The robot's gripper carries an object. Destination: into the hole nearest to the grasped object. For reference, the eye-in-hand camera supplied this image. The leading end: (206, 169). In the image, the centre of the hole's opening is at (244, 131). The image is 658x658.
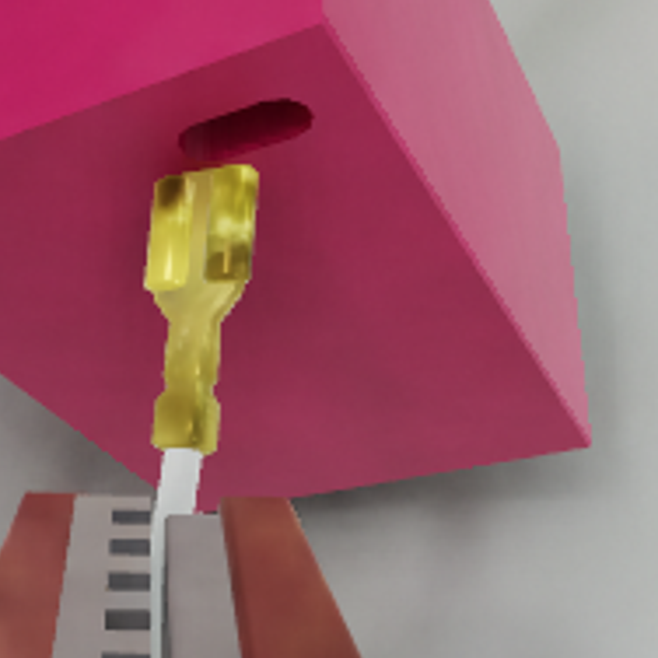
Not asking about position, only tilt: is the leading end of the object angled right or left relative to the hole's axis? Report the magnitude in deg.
Right, 1 degree
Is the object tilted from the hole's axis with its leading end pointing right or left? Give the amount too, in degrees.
Right, 1 degree
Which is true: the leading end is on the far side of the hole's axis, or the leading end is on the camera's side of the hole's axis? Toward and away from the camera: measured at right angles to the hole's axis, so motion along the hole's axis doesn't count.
Far side
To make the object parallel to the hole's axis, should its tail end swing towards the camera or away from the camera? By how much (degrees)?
Towards, 12 degrees
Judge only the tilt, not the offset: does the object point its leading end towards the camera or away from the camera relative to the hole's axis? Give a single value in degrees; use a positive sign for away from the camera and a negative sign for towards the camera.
-12
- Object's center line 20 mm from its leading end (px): (192, 477)
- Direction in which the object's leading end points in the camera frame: [0.06, -0.97, 0.24]
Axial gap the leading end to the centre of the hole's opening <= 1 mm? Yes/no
Yes
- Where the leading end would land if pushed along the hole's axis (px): (206, 164)
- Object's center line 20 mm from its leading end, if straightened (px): (196, 455)
